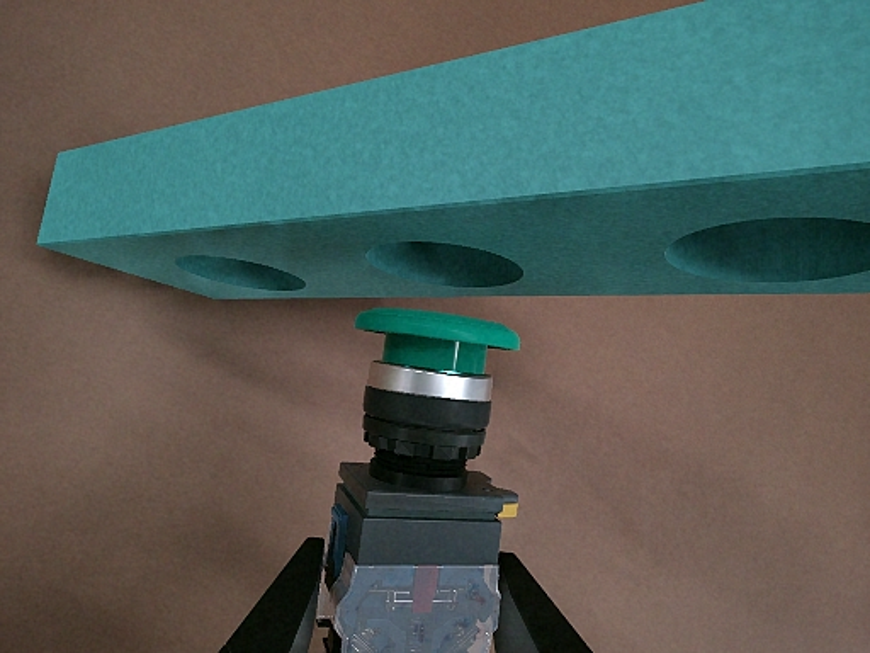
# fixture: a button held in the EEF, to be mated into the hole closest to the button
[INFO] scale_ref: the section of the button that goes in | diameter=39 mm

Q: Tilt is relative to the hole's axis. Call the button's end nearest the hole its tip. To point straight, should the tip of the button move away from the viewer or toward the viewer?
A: away
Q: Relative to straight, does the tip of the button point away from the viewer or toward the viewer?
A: toward
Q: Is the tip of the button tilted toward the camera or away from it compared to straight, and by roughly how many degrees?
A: Toward the camera, 7°
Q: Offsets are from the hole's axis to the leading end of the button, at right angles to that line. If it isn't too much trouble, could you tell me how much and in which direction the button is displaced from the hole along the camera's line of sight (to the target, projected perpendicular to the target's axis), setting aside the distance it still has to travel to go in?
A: 10.7 mm toward the camera
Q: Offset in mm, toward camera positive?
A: 10.7 mm
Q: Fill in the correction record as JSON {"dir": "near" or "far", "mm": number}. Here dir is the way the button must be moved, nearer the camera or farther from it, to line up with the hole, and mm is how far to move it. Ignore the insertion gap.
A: {"dir": "far", "mm": 10.7}
